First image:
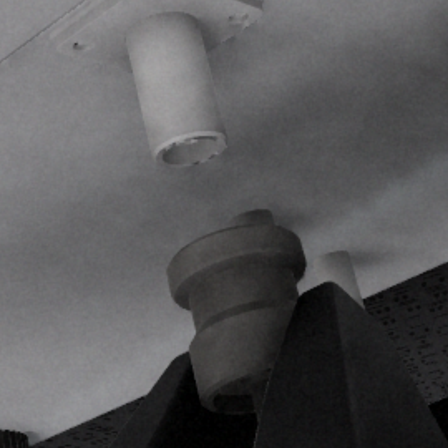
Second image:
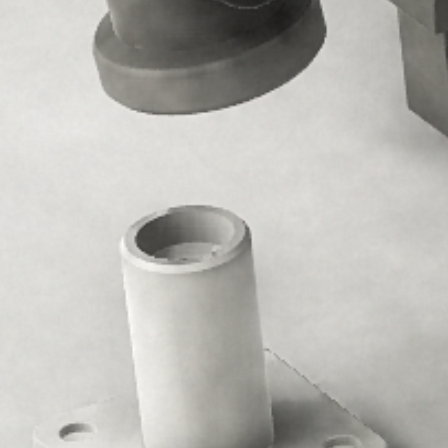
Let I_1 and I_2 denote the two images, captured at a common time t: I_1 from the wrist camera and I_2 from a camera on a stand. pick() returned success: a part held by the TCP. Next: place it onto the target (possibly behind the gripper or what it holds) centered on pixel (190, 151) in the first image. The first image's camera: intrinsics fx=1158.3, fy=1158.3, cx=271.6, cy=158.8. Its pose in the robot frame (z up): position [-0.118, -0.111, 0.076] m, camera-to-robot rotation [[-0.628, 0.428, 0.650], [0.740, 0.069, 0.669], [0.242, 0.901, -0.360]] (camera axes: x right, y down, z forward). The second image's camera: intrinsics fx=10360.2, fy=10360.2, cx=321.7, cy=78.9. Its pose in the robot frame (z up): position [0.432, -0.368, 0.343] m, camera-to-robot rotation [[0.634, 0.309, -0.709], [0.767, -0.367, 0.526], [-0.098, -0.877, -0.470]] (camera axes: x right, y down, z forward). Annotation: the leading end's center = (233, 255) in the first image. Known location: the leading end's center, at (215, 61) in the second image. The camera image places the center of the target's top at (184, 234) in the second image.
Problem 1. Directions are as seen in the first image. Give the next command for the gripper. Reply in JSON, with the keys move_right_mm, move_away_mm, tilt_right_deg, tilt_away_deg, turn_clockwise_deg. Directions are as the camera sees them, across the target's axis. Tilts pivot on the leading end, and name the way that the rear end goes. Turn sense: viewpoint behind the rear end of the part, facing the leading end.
{"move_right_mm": -1.7, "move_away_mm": -2.9, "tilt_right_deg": 0, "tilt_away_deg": 8, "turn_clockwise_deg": 0}
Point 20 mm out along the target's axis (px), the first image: (234, 330)
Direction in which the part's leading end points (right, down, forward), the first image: [-0.24, -0.84, 0.48]
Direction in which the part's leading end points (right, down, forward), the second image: [0.23, 0.87, 0.44]
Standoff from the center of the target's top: 11 mm
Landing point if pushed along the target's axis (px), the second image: (234, 220)
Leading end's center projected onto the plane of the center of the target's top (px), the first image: (209, 158)
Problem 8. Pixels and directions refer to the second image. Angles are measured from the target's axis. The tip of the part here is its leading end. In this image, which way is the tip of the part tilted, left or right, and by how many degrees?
Right, 7 degrees
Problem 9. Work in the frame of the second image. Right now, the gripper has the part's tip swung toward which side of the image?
Right
